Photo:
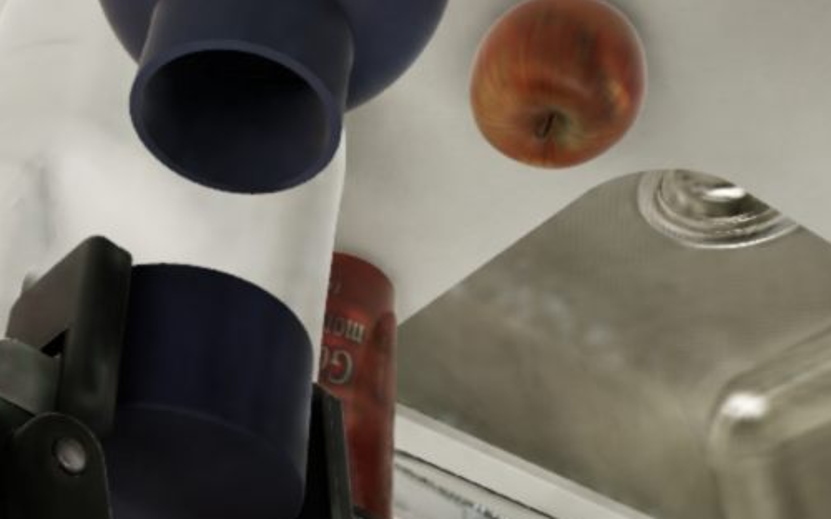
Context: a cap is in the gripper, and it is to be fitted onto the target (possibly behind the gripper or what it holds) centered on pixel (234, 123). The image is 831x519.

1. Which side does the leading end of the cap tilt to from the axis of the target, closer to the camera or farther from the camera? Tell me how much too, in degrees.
5 deg farther

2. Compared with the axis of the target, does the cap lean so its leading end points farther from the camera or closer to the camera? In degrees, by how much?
5 deg farther

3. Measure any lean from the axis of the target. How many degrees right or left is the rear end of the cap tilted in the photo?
2° right.

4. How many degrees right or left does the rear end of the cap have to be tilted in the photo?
2° left.

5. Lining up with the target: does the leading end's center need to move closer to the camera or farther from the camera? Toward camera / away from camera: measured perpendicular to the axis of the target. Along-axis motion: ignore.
closer

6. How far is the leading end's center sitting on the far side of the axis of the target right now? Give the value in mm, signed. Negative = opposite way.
18.2

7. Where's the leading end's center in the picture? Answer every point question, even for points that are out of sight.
(184, 347)

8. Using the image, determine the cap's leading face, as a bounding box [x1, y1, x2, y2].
[54, 259, 314, 421]

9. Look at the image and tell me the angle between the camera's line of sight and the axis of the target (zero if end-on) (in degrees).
46

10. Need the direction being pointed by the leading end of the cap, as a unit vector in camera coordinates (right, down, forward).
[0.10, -0.72, 0.68]

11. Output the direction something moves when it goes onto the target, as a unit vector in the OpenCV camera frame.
[0.15, -0.77, 0.62]

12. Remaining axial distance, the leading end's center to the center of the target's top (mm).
34.3 mm

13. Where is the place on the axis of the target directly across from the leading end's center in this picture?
(197, 284)
